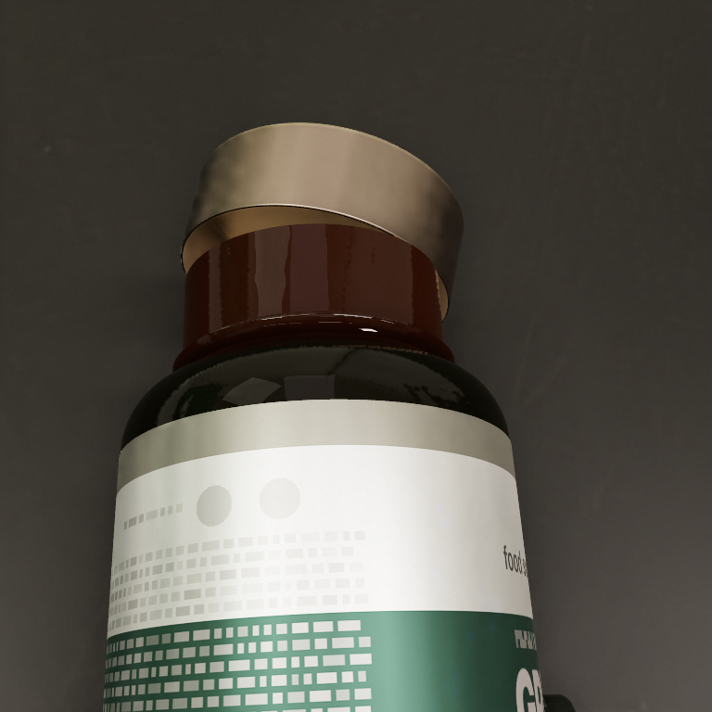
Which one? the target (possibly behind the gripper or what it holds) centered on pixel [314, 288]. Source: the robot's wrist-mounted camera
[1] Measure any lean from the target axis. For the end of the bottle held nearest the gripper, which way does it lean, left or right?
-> right
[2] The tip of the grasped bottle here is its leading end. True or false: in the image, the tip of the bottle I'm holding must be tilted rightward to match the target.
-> True
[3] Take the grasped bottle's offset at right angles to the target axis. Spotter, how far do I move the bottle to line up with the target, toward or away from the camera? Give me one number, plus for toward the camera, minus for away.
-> -9 mm
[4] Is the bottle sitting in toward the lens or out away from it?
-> in
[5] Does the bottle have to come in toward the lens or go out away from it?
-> out
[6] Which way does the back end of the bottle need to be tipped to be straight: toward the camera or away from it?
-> The back end needs to be tipped toward the camera.
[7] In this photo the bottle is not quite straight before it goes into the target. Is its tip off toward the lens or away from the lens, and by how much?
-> Toward the lens, 2°
